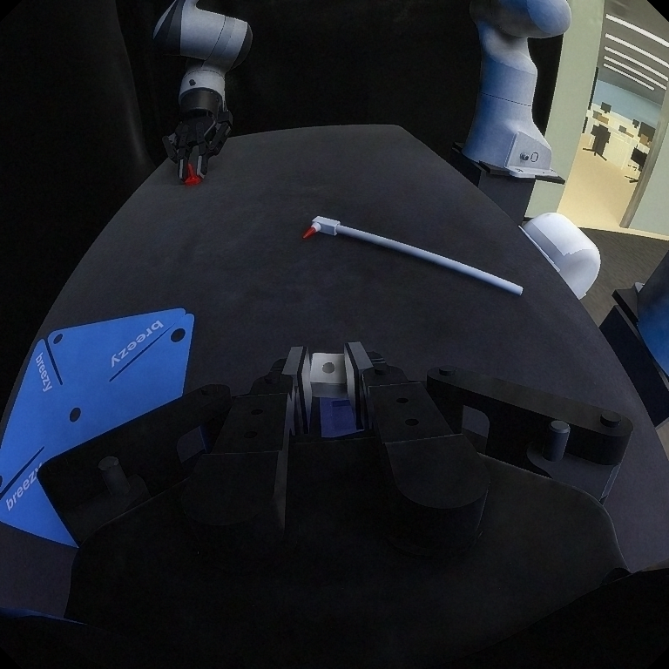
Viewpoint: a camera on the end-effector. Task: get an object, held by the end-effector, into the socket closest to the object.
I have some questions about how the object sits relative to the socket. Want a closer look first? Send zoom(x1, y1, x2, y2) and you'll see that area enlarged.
zoom(270, 350, 380, 460)
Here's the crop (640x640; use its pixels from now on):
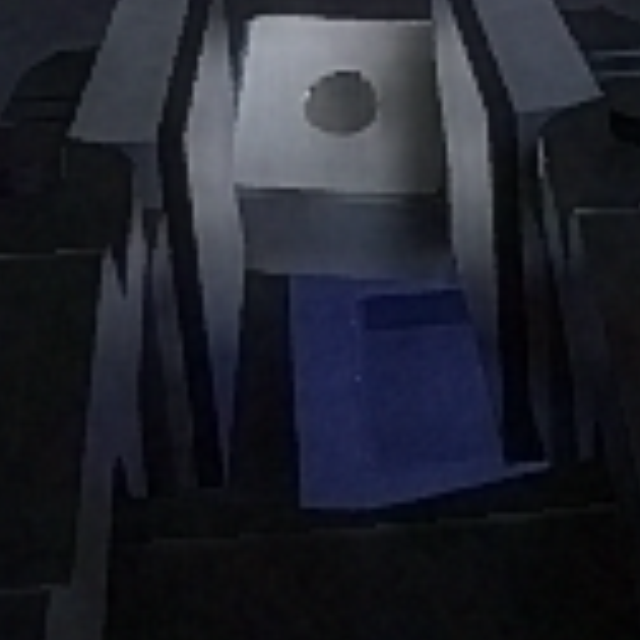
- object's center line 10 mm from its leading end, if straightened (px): [346, 120]
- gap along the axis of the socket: 27 mm
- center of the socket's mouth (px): [453, 373]
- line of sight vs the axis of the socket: 26°
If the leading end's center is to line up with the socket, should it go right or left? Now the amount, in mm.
right, 8 mm
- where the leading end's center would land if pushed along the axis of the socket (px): [362, 343]
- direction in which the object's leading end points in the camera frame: [0.04, 0.66, 0.75]
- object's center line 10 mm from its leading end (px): [344, 118]
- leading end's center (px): [351, 189]
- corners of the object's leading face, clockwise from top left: [260, 99], [462, 109], [448, 286], [234, 273]
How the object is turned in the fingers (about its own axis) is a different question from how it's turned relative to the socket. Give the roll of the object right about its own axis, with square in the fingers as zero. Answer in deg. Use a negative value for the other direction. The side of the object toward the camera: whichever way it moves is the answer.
-9
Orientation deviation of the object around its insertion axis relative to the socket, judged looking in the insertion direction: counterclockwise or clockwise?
clockwise
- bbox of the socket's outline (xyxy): [351, 281, 560, 468]
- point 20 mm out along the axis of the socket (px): [455, 267]
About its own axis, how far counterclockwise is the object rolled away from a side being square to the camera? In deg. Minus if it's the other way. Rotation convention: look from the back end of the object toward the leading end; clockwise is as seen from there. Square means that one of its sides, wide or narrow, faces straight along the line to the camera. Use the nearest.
-10
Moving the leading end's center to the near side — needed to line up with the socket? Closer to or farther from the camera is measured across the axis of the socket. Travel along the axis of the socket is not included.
yes
